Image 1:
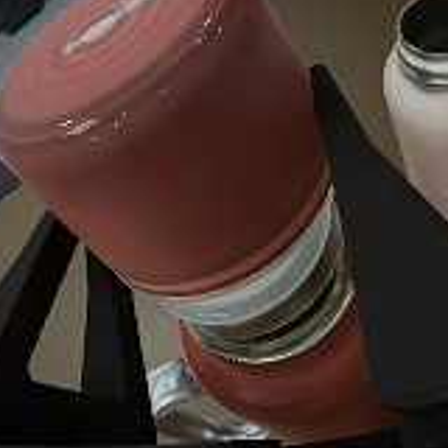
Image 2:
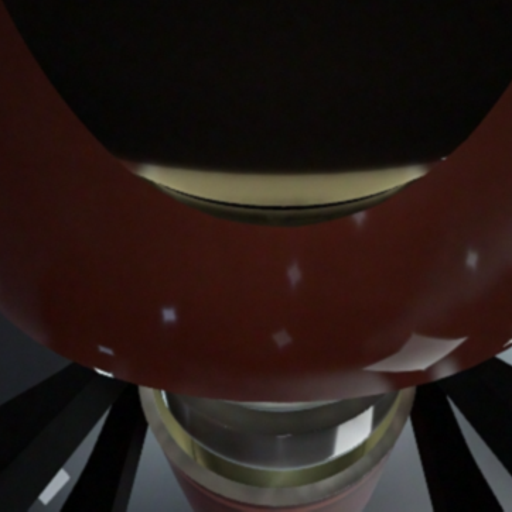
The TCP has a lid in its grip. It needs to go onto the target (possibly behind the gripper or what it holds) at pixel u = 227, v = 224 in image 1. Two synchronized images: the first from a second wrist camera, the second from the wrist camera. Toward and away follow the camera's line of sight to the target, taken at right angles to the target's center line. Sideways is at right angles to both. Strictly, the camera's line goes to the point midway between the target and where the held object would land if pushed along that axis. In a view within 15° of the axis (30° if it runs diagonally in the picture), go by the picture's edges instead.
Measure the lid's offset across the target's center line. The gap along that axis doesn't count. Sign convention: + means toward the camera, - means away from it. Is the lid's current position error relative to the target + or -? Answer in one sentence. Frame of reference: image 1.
The error is -.
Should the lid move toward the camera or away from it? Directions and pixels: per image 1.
toward
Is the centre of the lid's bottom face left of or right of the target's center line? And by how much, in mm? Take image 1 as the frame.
Right, 3 mm
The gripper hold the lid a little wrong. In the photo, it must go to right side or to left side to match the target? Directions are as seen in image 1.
Left side
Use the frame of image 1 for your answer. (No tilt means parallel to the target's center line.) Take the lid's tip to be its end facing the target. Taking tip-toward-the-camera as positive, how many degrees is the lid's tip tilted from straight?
4 degrees
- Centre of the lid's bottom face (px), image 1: (213, 184)
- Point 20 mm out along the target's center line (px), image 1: (190, 179)
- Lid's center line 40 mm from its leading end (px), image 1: (124, 62)
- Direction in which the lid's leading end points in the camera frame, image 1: [0.51, 0.64, 0.58]
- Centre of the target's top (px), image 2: (279, 335)
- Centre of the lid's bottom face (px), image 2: (278, 335)
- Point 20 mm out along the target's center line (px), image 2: (278, 389)
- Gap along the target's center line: 9 mm
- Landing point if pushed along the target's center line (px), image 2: (278, 311)
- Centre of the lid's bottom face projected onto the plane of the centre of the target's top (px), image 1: (228, 203)
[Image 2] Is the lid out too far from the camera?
Yes
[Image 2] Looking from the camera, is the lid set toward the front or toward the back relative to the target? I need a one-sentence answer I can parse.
It is set toward the back.
